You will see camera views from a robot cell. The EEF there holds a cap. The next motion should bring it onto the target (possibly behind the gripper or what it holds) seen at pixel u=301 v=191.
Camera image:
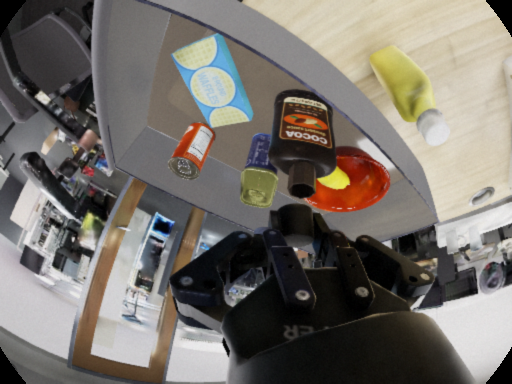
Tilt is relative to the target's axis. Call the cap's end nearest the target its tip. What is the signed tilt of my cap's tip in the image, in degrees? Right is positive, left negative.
-7°
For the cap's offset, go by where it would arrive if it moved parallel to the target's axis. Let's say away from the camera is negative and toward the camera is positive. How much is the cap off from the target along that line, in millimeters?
-4.2 mm
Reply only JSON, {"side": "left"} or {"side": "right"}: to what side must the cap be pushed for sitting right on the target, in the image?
{"side": "right"}
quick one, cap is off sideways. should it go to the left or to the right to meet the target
to the right
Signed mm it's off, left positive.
4.8 mm
